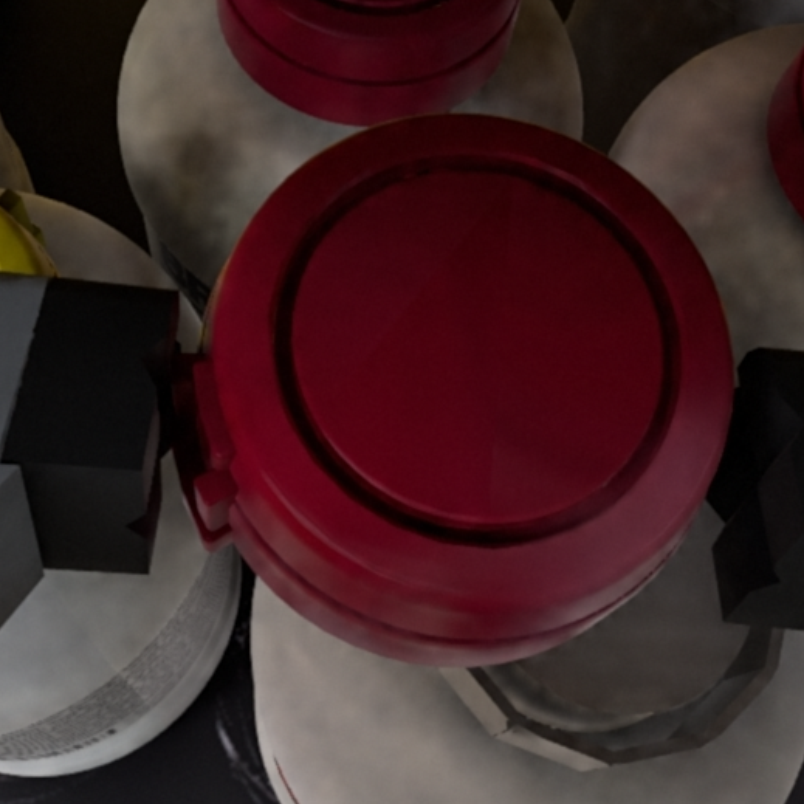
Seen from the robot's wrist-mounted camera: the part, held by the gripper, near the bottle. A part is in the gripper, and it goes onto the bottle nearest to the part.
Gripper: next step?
Move the part 22.8 mm to the right and 7.4 mm toward the bottom of the picture. Then guide it straight on.

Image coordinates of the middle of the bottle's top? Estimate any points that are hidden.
(615, 558)

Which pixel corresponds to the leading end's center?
(433, 409)

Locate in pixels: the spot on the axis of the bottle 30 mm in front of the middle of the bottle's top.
(707, 487)

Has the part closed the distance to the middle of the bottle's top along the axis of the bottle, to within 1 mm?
No

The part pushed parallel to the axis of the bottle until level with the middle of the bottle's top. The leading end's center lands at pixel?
(402, 484)
